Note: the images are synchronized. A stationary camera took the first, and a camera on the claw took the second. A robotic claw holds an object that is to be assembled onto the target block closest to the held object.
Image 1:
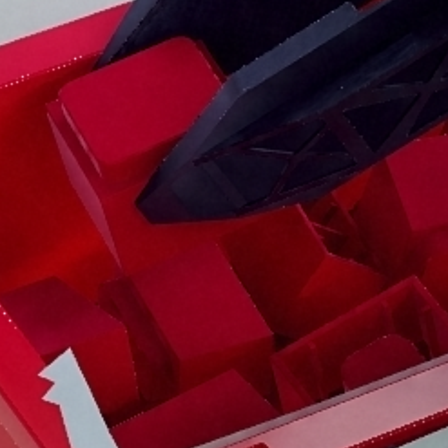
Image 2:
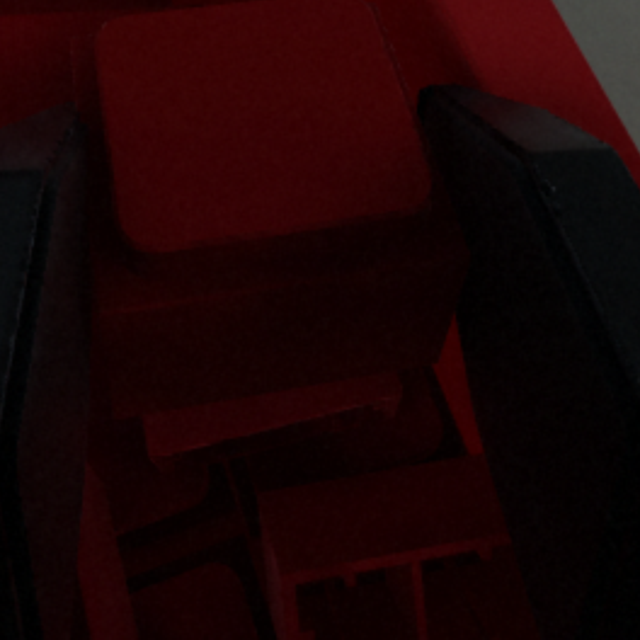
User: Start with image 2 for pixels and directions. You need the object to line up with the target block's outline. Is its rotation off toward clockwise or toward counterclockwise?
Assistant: It's off toward clockwise.
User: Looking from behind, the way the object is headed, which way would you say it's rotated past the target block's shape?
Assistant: Clockwise.
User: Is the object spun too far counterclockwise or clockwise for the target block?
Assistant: Clockwise
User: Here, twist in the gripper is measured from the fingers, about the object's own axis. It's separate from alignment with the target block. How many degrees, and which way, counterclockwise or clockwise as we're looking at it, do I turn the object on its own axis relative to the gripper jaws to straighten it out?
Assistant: 7 degrees clockwise
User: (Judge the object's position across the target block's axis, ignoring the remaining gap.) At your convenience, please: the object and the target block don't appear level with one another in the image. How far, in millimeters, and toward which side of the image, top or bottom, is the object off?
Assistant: Toward the top, 4 mm
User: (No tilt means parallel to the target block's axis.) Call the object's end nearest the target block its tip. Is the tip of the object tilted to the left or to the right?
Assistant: The tip is tilted to the left.
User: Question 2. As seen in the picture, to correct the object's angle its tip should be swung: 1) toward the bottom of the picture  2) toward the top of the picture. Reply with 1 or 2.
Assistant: 2
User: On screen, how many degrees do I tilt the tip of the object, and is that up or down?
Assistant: 14°, up
